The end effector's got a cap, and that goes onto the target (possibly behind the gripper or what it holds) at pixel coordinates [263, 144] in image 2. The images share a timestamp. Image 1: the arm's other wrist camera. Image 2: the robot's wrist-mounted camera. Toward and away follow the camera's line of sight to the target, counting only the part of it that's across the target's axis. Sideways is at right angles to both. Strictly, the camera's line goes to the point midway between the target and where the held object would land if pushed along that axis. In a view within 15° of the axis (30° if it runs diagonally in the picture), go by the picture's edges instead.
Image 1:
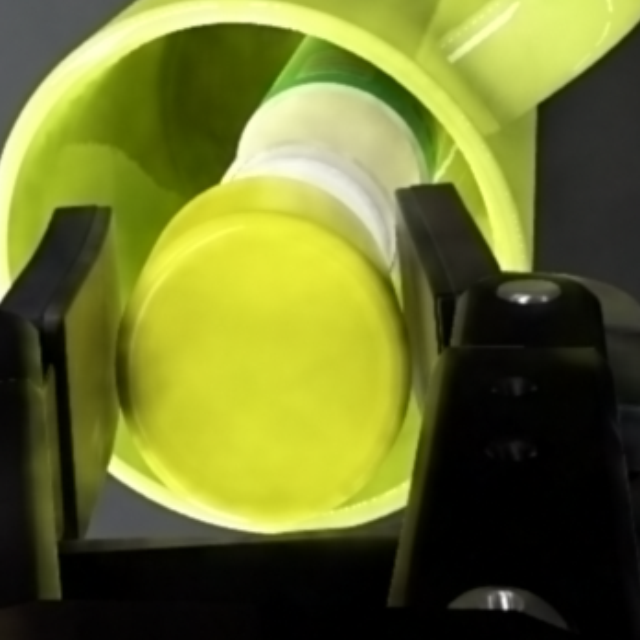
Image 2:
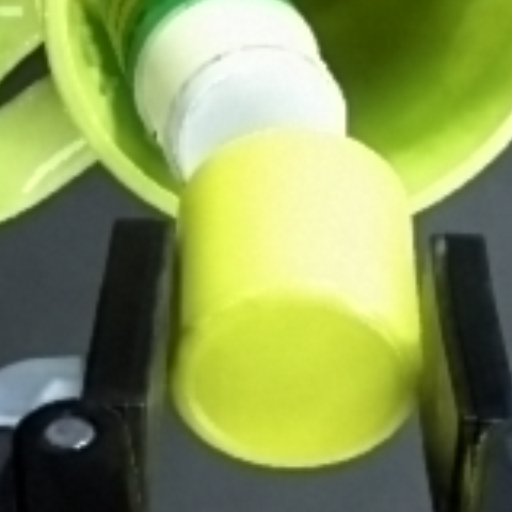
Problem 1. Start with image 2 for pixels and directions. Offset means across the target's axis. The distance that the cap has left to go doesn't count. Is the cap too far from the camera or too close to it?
Too far from the camera, by 1.5 mm.
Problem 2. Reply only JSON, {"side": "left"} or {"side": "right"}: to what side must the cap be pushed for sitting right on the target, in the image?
{"side": "right"}
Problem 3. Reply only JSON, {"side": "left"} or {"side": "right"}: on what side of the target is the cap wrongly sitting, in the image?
{"side": "left"}
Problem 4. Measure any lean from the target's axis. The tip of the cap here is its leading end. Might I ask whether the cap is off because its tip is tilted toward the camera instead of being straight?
Yes
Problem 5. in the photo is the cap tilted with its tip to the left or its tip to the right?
right
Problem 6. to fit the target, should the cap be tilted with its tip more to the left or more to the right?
left
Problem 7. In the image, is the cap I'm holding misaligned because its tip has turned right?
Yes
